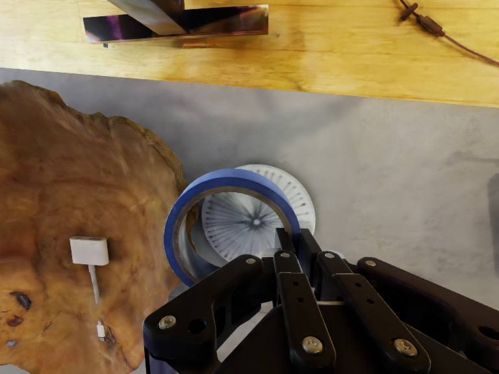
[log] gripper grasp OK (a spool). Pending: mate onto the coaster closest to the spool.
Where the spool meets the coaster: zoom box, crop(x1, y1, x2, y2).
crop(130, 60, 380, 310)
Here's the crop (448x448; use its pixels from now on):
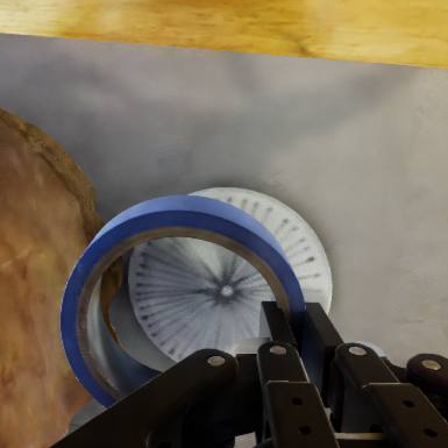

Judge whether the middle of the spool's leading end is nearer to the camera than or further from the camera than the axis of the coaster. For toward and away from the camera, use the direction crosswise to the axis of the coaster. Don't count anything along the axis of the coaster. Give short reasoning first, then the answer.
Leading end at [186, 301], coaster at [226, 290]
Gap along the axis ≈ 33.4 mm
Pushed straight on, it lands at [198, 272]
Its miss has a component of 8.6 px nearer to the camera
Scale that way ≈ 1.81 px/mm
Offset = 8.6 / 1.81 = 4.8 mm
So: Nearer

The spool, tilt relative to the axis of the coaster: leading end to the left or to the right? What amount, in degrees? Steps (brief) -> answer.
Leading end at [186, 301]
20 mm back along its center line: [183, 326]
If it were straight, that would be at [176, 325]
The difference has a component of 6.5 px to the right
At about 2.59 px/mm, that's 6.5 / 2.59 = 2.5 mm
Its tail end leans asin(2.5 / 20) = 7° that way, so its leading end points to the left
So: 7 degrees left

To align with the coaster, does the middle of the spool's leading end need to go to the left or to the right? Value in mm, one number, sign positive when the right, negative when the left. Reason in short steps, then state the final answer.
Leading end at [186, 301], coaster at [226, 290]
Gap along the axis ≈ 33.4 mm
Pushed straight on, it lands at [198, 272]
Its miss has a component of 32.5 px to the left
Scale that way ≈ 1.98 px/mm
Offset = 32.5 / 1.98 = 16.4 mm
So: 16.4
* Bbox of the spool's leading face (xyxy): [77, 194, 294, 393]
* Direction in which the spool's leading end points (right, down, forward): [0.00, -0.30, 0.95]
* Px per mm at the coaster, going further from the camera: 1.8
